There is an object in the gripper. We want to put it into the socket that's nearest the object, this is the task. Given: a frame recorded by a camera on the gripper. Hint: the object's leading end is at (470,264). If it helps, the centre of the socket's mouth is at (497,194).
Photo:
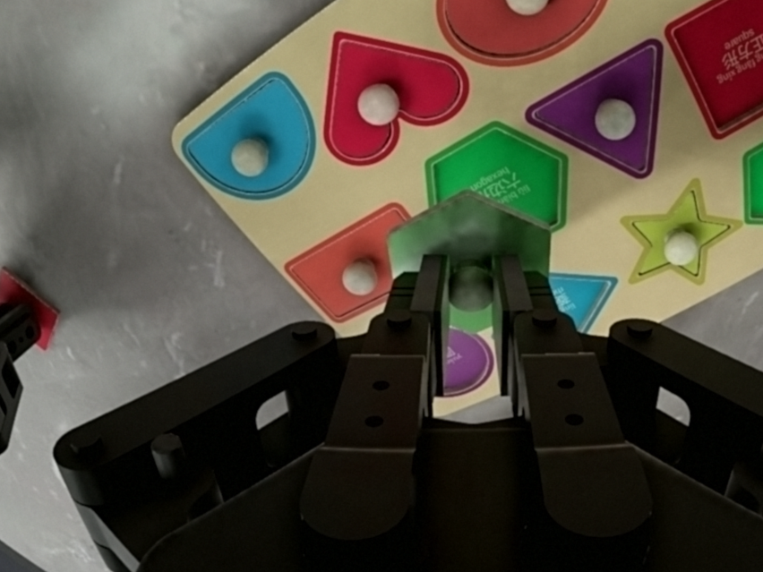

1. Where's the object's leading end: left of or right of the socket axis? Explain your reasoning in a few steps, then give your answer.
Leading end at (470,264), socket at (497,194)
Gap along the axis ≈ 50.3 mm
Pushed straight in, it lands at (472,180)
Its miss has a component of 25.0 px left
Scale that way ≈ 2.81 px/mm
Offset = 25.0 / 2.81 = 8.9 mm
Answer: Left
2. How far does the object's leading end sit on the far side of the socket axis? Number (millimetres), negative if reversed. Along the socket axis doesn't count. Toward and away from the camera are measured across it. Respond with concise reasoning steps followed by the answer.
Leading end at (470,264), socket at (497,194)
Gap along the axis ≈ 50.3 mm
Pushed straight in, it lands at (472,180)
Its miss has a component of 15.0 px closer to the camera
Scale that way ≈ 2.46 px/mm
Offset = 15.0 / 2.46 = 6.1 mm
Answer: -6.1
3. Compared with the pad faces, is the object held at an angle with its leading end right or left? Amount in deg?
0°
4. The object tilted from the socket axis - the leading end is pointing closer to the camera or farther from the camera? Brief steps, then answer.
If it were straight, the object would be seen about 36° from end-on
It's seen about 39° from end-on
Its tail end leans 39 - 36 = 3° farther from the camera, so its leading end points closer to the camera
Answer: Closer
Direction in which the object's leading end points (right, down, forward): [-0.02, -0.51, 0.86]
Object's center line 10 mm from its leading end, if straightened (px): (470,286)
